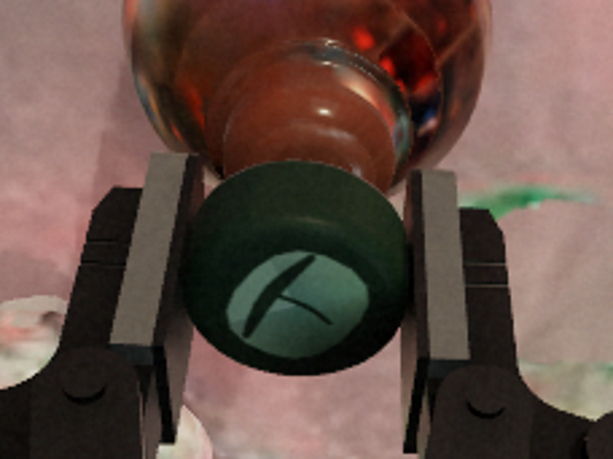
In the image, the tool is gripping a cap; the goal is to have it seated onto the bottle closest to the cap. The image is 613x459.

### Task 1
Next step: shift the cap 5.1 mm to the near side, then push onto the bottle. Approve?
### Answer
No. Swing the cap's back end 2° to the near side, pivoting on its leading end. Then make that move, and push it straight on.

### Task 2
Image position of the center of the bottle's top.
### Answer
(308, 184)

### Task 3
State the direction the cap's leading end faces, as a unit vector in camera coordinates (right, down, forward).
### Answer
[-0.07, -0.63, 0.77]

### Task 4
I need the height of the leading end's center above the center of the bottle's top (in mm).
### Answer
6.8

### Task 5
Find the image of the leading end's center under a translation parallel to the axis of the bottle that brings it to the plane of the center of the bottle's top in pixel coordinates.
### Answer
(303, 212)
